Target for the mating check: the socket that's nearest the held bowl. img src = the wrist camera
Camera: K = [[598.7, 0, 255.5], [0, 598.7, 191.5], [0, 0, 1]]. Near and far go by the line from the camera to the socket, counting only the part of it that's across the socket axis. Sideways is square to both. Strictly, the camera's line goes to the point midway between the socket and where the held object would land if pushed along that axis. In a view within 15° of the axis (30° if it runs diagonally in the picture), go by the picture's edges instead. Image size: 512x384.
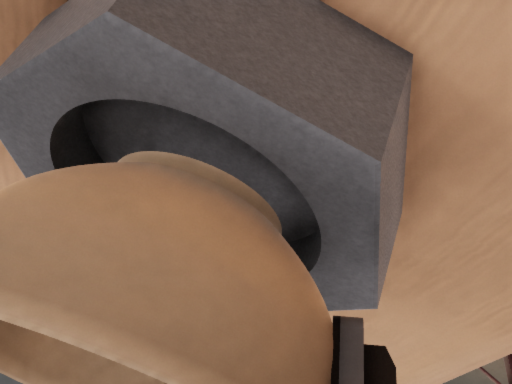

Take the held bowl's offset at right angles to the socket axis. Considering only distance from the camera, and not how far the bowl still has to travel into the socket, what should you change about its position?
Move it farther from the camera

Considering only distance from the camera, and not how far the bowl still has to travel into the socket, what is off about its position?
It is too close to the camera

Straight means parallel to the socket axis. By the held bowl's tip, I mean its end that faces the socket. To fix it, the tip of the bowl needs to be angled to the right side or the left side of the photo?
It needs to be angled to the right side.

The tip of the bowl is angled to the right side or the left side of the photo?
It is angled to the left side.

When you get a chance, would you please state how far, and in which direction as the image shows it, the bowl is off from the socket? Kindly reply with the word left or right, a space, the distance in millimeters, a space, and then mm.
right 3.4 mm

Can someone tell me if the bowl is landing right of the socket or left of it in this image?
It's landing right of it.

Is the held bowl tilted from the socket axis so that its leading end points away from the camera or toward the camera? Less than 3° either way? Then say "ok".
toward
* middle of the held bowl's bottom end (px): (196, 206)
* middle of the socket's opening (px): (181, 208)
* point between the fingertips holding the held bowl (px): (321, 362)
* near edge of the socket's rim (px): (221, 128)
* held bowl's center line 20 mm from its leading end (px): (167, 272)
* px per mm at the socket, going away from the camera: 1.8
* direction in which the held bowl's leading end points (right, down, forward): [0.32, -0.82, 0.48]
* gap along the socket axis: 2.6 mm
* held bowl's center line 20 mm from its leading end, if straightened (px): (165, 268)
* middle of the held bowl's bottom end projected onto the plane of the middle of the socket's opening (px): (200, 199)
